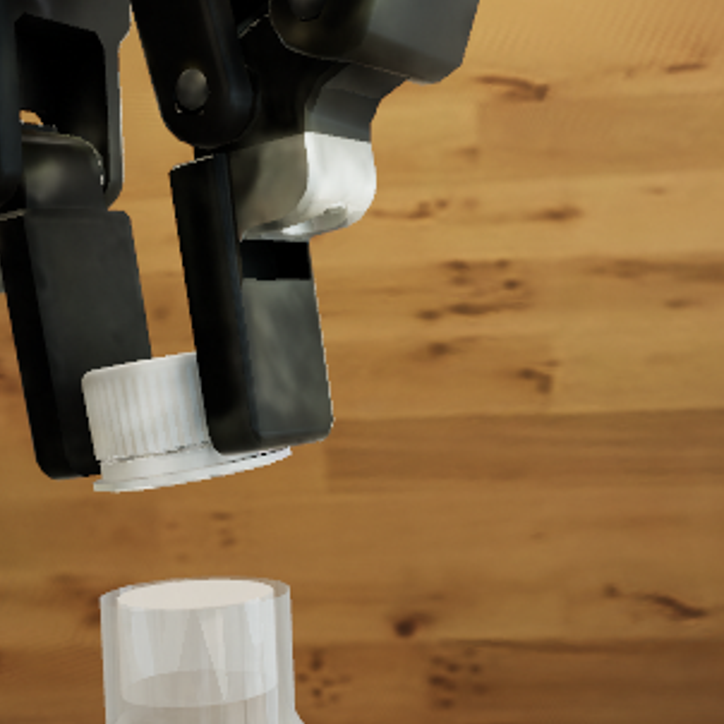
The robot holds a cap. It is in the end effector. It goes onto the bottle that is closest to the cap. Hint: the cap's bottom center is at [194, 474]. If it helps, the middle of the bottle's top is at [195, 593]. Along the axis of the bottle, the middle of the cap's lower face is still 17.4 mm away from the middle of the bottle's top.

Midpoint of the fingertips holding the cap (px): [189, 459]
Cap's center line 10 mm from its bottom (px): [181, 403]
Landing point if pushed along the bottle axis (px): [199, 599]
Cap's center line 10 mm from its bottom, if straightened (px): [191, 402]
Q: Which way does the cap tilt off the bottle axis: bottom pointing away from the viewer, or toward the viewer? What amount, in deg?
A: Toward, 1 deg
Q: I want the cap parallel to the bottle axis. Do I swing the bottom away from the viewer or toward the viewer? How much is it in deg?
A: Away, 1 deg
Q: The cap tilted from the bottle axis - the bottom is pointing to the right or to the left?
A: Right
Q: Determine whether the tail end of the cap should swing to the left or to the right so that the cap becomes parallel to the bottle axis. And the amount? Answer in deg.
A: Right, 8 deg
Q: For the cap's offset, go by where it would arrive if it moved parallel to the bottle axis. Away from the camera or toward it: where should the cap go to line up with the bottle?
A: Away from it
